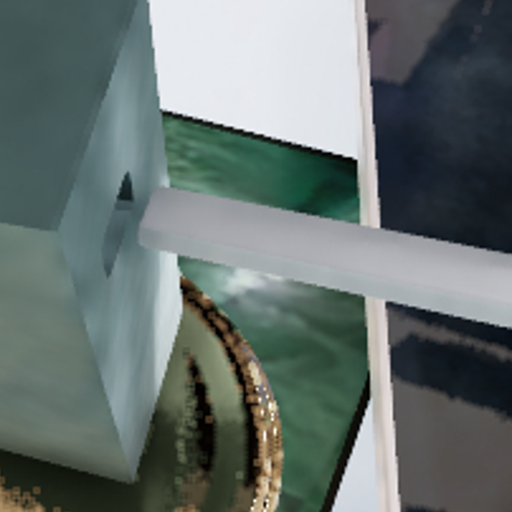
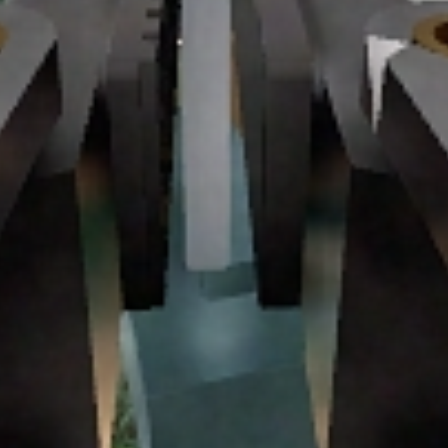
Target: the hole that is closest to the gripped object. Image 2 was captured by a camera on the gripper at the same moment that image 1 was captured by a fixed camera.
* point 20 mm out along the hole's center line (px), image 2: (232,186)
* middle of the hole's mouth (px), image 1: (118,224)
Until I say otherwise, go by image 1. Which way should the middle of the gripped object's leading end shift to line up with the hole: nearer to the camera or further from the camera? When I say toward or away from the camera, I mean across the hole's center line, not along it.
nearer
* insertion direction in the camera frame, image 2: [-0.01, 0.85, 0.52]
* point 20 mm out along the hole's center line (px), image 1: (314,255)
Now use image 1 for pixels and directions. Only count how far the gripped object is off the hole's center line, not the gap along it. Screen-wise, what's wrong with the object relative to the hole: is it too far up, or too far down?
It's too far up on the screen.
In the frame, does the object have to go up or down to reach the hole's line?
It has to go down in the frame.
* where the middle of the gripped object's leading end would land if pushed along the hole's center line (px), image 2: (207,272)
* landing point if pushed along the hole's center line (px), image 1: (129,212)
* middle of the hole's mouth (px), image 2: (231,280)
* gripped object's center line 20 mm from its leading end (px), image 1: (335,254)
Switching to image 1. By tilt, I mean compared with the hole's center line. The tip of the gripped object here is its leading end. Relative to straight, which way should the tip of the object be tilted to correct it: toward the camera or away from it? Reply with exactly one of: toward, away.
away
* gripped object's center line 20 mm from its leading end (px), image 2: (206,164)
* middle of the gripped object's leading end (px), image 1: (145,214)
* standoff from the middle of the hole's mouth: 0.18 cm
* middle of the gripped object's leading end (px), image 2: (207,264)
